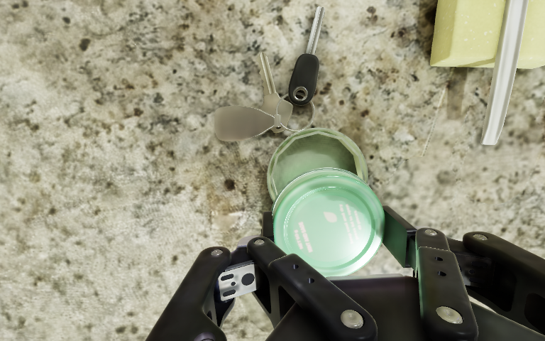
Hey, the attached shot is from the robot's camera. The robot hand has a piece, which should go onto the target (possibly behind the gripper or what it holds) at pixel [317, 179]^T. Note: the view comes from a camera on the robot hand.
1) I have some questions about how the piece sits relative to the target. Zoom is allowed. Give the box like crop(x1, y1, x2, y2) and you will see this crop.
crop(170, 41, 470, 341)
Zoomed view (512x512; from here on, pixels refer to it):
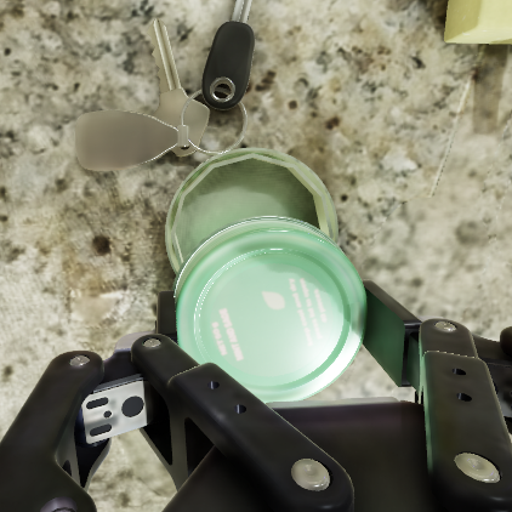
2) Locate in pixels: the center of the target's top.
(251, 235)
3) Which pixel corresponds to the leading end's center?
(263, 305)
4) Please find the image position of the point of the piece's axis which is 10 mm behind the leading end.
(269, 317)
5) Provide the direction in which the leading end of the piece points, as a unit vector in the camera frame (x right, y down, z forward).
[-0.01, -0.23, 0.97]
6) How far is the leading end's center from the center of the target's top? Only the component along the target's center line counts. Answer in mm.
Can't tell exactly from nearly end-on: probably 0 to 9 mm. A side view would settle it.
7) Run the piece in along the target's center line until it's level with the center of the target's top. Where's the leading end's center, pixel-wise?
(261, 302)
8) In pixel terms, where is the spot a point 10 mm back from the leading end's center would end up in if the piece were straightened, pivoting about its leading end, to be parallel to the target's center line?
(268, 315)
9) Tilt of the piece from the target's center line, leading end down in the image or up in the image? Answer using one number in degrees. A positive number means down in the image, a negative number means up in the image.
-5
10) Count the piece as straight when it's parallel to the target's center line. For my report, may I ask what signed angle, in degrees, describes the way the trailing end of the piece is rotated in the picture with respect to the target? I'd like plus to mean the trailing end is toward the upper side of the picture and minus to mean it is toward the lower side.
-5°
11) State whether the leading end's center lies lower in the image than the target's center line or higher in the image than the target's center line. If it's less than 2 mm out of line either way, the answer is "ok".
lower
